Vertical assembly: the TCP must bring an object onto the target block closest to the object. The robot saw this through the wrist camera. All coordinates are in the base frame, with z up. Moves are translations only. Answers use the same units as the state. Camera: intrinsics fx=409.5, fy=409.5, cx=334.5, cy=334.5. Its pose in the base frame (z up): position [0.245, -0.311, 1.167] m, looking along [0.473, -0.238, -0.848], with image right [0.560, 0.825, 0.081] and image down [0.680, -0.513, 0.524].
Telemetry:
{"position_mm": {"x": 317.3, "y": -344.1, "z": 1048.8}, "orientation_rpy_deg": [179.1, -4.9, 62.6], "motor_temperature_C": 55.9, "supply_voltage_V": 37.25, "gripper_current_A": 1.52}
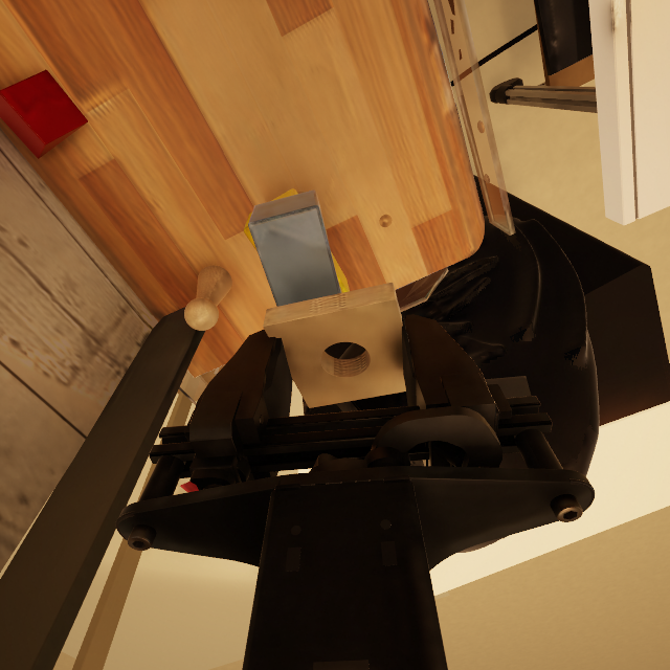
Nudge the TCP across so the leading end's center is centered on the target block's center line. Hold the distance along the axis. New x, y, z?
{"x": 304.3, "y": -352.7, "z": 1048.8}
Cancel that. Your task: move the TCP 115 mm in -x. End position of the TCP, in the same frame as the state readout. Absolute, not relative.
{"x": 202.3, "y": -344.1, "z": 1048.8}
